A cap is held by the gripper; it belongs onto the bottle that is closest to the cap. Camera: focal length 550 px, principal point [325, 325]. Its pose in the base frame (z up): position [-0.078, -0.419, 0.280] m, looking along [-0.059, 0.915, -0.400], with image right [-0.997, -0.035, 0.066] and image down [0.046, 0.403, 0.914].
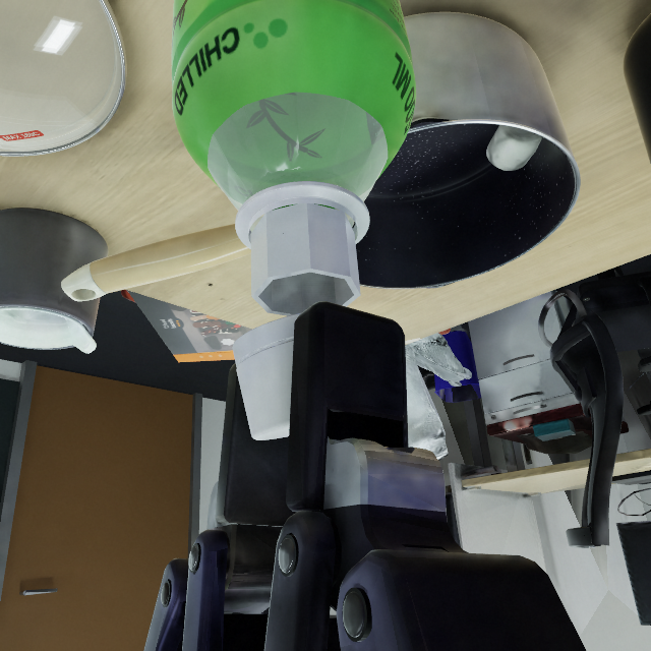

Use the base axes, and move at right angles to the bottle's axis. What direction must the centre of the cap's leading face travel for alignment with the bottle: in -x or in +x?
-x
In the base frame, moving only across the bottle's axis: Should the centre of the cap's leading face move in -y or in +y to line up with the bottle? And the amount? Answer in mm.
0.1 mm +y
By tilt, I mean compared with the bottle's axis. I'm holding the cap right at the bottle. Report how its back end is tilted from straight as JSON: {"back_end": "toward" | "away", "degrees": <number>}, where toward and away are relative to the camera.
{"back_end": "away", "degrees": 8}
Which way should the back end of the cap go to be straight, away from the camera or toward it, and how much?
Toward the camera, 8 degrees.
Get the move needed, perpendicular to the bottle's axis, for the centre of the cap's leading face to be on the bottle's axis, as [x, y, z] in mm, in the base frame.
[-2.2, 0.1, 0.0]
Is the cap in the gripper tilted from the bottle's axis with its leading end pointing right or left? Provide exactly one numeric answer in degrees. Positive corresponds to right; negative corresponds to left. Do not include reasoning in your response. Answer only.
-11
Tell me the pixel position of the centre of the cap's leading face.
[298, 331]
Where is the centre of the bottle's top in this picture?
[306, 295]
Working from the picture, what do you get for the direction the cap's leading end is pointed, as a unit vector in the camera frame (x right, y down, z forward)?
[-0.25, -0.94, 0.25]
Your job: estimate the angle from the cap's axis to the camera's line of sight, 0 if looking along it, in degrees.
75
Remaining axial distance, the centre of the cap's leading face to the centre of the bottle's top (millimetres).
8.9 mm
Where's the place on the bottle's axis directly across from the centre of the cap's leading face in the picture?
[308, 331]
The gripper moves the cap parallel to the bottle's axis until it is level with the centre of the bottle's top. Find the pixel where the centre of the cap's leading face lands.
[297, 296]
